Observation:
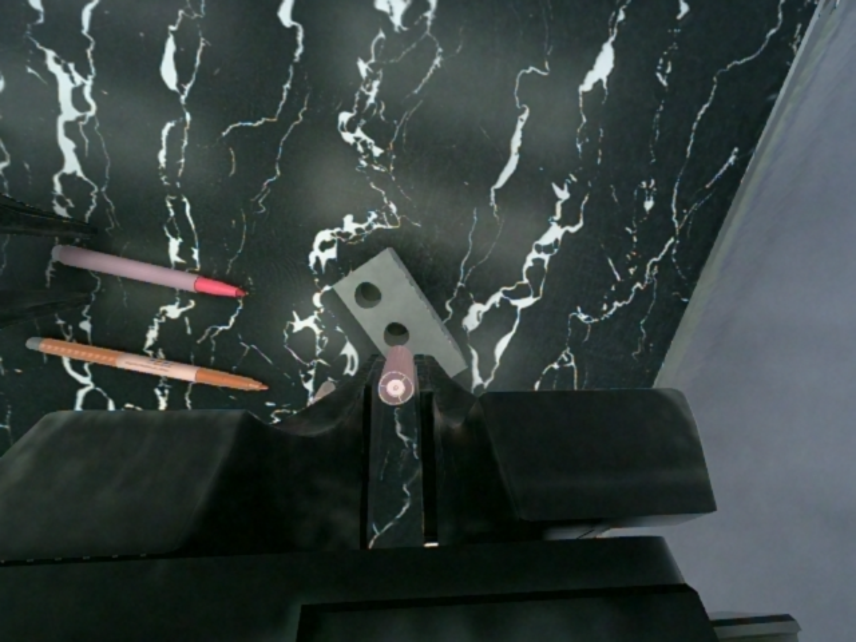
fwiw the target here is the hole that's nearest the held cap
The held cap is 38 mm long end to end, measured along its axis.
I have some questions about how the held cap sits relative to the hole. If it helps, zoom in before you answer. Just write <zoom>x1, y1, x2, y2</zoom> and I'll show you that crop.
<zoom>350, 290, 490, 430</zoom>
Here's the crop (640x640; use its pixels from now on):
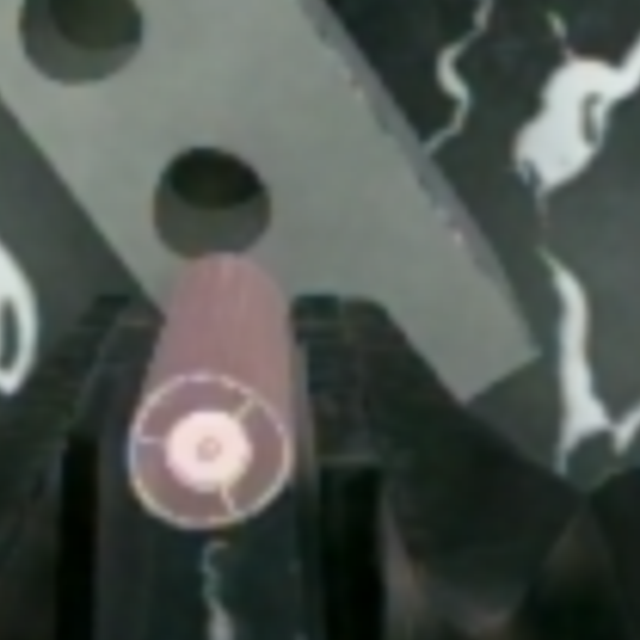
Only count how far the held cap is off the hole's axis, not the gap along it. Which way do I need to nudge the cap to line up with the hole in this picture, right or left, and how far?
Left, 3 mm
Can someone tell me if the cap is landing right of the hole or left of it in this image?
It's landing right of it.
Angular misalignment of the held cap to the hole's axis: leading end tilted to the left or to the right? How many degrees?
right, 0.5°
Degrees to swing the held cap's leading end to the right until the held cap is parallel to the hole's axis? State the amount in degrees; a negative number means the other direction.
-0.5
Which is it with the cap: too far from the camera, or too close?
Too far from the camera, 2 mm.
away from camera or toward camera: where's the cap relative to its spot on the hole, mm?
away from camera, 2 mm
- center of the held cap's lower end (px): (226, 310)
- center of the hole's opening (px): (210, 206)
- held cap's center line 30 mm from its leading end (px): (212, 413)
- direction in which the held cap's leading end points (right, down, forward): [-0.05, -0.17, 0.98]
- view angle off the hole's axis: 15.9°
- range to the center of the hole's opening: 18.0 cm
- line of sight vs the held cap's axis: 16.2°
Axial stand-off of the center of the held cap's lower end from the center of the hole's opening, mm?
Can't tell exactly from this far: roughly 15 to 34 mm. A closer look would help.
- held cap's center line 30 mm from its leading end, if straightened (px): (213, 435)
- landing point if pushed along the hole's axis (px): (235, 229)
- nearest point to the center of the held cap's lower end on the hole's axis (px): (196, 284)
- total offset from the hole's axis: 4 mm
